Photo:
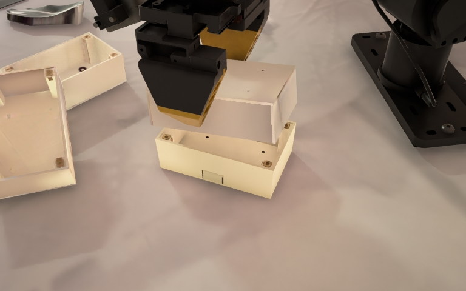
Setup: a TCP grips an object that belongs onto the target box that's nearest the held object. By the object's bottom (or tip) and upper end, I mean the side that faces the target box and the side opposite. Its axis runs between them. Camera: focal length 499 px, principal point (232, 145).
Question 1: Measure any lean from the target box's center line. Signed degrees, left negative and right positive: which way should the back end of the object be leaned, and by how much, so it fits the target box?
+4°

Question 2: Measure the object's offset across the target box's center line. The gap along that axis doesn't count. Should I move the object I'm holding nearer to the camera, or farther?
I should move it farther.

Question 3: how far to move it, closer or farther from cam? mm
farther, 3 mm

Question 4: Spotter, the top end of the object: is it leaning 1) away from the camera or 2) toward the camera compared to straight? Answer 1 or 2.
1

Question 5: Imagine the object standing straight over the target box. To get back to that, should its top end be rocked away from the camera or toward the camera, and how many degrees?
Toward the camera, 8 degrees.
